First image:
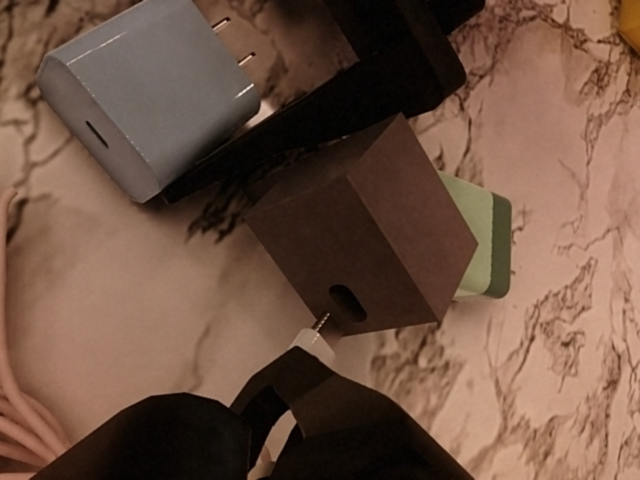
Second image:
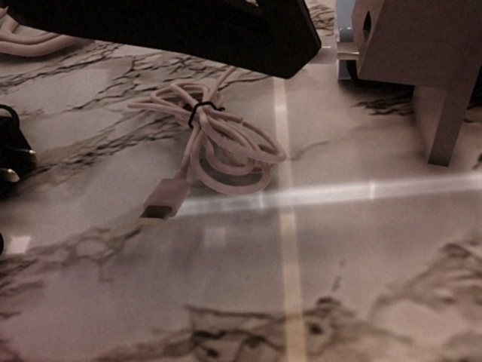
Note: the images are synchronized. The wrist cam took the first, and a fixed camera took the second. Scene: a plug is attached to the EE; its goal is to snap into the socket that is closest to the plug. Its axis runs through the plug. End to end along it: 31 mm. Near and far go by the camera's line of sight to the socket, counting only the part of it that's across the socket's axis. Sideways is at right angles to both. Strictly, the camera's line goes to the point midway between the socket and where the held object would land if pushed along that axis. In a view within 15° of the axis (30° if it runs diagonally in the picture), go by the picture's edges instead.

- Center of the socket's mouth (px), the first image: (347,303)
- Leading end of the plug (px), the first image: (333,322)
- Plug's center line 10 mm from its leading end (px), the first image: (313,352)
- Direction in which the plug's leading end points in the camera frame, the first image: [0.50, -0.62, 0.61]
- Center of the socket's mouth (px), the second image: (367,26)
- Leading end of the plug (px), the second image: (357,50)
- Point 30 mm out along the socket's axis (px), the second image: (274,16)
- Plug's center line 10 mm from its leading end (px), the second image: (327,50)
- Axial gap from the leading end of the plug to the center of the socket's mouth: 0.1 cm
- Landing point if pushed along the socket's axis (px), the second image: (361,51)
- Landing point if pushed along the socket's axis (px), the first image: (336,319)
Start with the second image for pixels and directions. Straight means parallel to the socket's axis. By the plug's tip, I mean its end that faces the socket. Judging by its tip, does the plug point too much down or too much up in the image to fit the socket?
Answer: up
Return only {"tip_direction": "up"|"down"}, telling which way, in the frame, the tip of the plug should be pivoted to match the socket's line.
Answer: {"tip_direction": "down"}
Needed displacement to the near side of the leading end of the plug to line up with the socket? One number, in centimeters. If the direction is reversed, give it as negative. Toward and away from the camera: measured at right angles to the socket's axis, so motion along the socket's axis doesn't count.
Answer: 0.0
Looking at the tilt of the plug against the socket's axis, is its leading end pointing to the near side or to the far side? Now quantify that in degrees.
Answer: Near side, 1°
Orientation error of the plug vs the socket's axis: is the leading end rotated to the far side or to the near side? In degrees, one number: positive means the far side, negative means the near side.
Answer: -1
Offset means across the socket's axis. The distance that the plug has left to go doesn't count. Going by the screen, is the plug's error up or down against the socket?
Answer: The error is down on the screen.
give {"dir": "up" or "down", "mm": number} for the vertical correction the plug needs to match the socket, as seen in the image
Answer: {"dir": "up", "mm": 8}
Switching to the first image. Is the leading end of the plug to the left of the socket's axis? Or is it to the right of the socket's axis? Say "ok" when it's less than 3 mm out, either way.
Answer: ok
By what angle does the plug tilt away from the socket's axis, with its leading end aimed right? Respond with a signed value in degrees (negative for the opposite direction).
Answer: +1
